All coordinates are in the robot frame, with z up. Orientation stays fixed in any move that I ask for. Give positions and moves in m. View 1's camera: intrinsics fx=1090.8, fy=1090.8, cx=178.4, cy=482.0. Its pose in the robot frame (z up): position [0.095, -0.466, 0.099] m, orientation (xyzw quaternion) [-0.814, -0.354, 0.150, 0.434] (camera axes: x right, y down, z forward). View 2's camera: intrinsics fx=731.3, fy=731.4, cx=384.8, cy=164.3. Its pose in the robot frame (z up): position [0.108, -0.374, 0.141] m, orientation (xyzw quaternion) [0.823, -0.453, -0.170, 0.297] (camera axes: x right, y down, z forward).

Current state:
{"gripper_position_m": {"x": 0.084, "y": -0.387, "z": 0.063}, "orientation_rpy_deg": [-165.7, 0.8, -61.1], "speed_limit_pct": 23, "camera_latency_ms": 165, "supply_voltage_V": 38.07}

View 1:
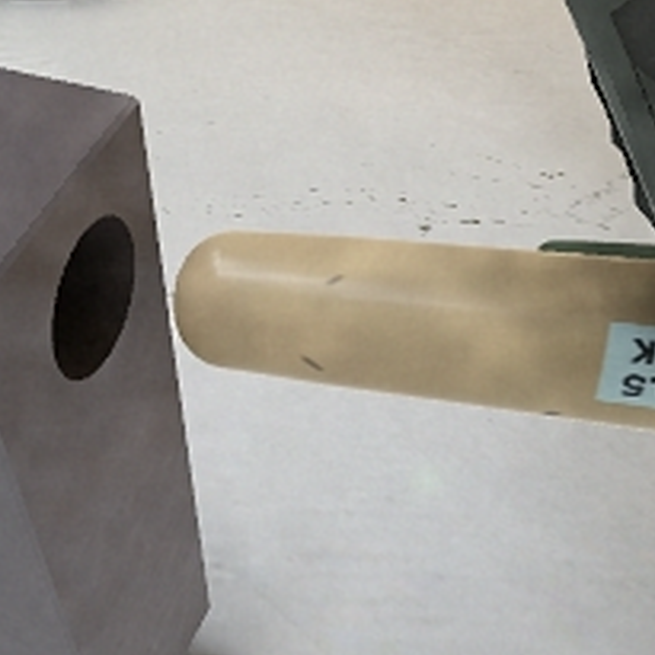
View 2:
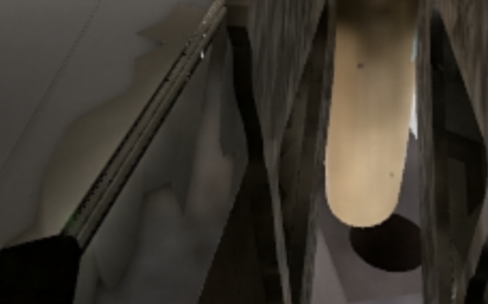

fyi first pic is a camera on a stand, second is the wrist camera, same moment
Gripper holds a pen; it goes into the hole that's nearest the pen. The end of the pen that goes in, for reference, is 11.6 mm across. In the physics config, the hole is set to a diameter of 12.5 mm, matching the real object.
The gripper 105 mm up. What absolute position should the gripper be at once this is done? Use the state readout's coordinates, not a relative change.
{"x": 0.084, "y": -0.387, "z": 0.168}
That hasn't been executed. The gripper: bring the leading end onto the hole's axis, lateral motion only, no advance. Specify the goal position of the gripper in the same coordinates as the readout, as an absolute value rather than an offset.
{"x": 0.086, "y": -0.392, "z": 0.064}
